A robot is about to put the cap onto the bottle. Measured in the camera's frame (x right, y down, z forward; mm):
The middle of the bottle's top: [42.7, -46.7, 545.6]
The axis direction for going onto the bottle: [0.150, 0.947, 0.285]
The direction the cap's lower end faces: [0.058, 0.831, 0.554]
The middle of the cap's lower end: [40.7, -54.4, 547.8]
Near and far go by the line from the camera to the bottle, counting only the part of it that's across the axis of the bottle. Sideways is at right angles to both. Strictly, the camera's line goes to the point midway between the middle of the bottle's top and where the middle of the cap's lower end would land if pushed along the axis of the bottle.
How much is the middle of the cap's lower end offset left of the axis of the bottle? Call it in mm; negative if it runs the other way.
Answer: +1
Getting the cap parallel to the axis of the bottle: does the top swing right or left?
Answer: left
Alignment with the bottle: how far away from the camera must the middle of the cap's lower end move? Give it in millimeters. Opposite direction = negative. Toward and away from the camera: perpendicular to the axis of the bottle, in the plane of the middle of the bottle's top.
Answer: -4
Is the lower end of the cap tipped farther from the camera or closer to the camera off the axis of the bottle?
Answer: farther
